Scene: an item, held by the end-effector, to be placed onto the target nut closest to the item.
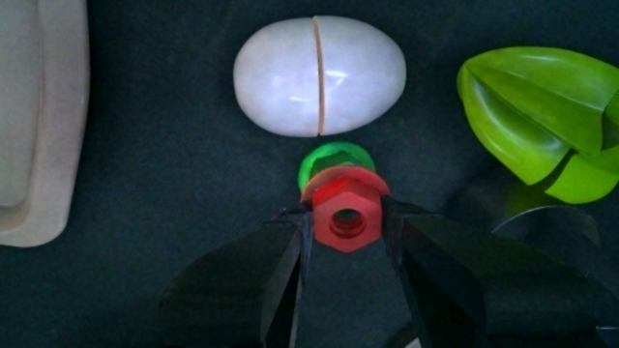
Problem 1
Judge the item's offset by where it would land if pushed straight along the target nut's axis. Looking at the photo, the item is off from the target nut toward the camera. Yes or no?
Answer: Yes
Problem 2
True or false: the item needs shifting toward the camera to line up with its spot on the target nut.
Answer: False
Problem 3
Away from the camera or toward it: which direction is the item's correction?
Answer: Away from the camera.
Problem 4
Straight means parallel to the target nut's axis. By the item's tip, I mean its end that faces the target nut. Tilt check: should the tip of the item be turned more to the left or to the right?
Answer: left
